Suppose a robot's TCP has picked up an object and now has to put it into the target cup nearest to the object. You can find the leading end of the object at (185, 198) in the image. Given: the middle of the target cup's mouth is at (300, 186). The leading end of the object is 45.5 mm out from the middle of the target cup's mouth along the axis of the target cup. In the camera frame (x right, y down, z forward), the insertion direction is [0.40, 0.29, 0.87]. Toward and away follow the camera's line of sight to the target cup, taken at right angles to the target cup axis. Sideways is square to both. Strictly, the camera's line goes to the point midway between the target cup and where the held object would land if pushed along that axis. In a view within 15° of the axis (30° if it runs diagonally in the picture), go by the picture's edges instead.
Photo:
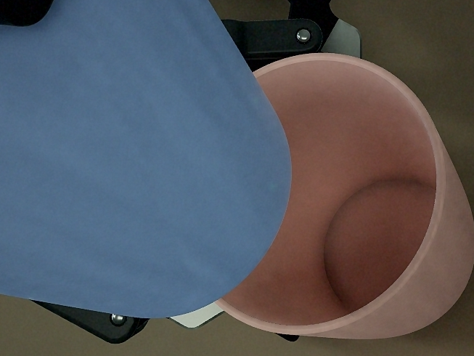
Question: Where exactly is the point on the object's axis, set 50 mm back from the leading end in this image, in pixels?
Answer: (39, 97)
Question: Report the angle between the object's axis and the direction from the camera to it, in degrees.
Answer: 40°
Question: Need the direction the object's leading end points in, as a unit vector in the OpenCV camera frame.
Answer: [0.45, 0.42, 0.79]
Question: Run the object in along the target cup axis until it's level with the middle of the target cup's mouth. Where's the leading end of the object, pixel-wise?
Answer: (266, 238)
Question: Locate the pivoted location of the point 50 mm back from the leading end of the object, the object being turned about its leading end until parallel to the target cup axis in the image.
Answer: (47, 131)
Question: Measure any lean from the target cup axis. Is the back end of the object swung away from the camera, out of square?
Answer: Yes
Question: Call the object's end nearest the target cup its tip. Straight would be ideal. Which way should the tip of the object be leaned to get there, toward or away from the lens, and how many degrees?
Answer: Away from the lens, 7°
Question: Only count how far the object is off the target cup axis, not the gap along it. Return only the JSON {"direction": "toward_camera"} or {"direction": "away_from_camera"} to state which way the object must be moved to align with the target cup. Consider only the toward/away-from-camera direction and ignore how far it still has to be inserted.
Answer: {"direction": "toward_camera"}
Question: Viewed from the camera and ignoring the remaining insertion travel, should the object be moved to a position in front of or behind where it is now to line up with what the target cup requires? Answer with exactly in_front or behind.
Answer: in_front
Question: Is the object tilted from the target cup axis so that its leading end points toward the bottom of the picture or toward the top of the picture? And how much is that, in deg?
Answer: Down, 5°
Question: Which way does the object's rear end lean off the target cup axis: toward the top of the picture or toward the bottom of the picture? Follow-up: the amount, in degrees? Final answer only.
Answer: Up, 5°
